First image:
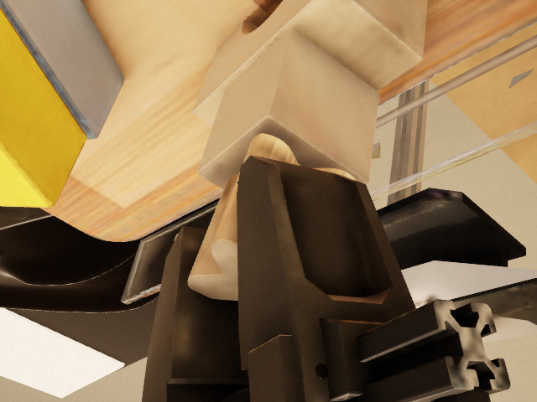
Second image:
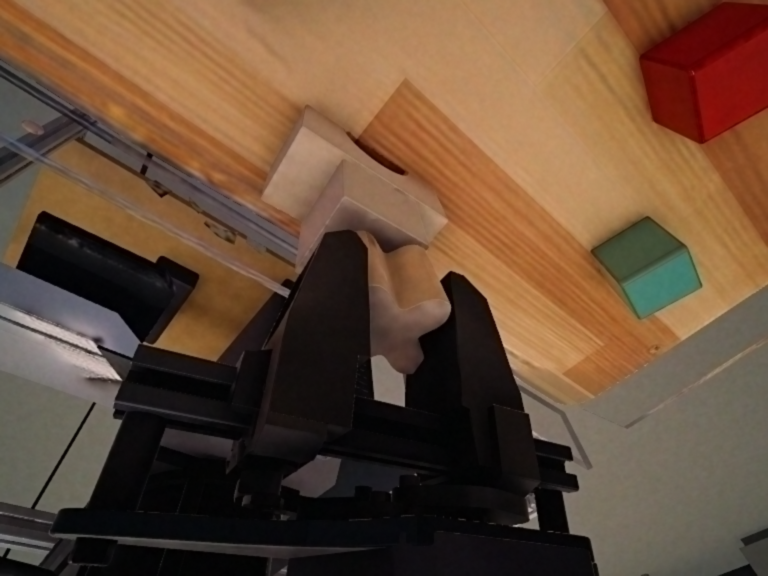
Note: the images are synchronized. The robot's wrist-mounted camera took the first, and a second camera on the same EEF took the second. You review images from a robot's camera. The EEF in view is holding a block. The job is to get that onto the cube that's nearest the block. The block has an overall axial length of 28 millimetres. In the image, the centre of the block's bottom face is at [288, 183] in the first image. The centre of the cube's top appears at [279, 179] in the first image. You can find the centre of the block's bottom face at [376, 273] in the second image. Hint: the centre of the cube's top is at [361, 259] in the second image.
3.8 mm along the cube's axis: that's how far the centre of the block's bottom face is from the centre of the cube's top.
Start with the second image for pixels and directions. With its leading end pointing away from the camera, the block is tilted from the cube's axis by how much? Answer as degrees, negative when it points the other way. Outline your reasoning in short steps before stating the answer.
If it were straight, the block would be seen about 35° from end-on
It's seen about 32° from end-on
Its rear end leans 35 - 32 = 3° closer to the camera, so its leading end points farther from the camera
Answer: 3
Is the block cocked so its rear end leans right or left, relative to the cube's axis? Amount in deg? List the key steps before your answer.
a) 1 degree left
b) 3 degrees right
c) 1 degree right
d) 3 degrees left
Leading end at [376, 273]
20 mm back along its center line: [386, 314]
If it were straight, that would be at [382, 317]
The difference has a component of 4.1 px right
At about 3.88 px/mm, that's 4.1 / 3.88 = 1.1 mm
Its rear end leans asin(1.1 / 20) = 3° that way, so its leading end points left
Answer: b
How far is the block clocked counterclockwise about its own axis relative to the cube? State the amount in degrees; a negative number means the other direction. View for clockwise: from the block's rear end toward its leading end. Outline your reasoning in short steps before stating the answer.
Across its leading end, its midline runs from [337, 263] to [413, 282]
Matched to the cube, that would run from [342, 255] to [408, 289]
So it's rolled about 14° counterclockwise
Answer: 14
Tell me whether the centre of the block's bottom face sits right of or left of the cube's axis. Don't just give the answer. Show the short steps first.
Leading end at [376, 273], cube at [361, 259]
Gap along the axis ≈ 3.8 mm
Pushed straight on, it lands at [375, 266]
Its miss has a component of 13.1 px right
Scale that way ≈ 3.33 px/mm
Offset = 13.1 / 3.33 = 3.9 mm
Answer: right
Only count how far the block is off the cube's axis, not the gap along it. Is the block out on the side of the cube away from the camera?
Yes
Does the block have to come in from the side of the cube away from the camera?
Yes
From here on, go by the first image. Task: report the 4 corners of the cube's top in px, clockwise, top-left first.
[194, 174], [267, 115], [371, 184], [289, 230]
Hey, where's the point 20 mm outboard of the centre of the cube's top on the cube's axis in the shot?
[261, 252]
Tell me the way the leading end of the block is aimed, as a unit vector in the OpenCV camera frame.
[0.25, -0.76, 0.60]
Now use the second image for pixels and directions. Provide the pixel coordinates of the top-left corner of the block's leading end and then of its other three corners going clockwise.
[350, 226], [429, 248], [399, 313], [326, 297]
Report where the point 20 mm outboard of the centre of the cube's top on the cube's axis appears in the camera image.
[365, 301]
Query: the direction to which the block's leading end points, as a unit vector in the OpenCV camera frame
[-0.14, -0.55, 0.82]
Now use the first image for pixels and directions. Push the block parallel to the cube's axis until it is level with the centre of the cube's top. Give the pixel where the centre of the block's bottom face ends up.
[291, 170]
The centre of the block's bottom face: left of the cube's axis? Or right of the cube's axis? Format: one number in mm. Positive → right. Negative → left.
2.3
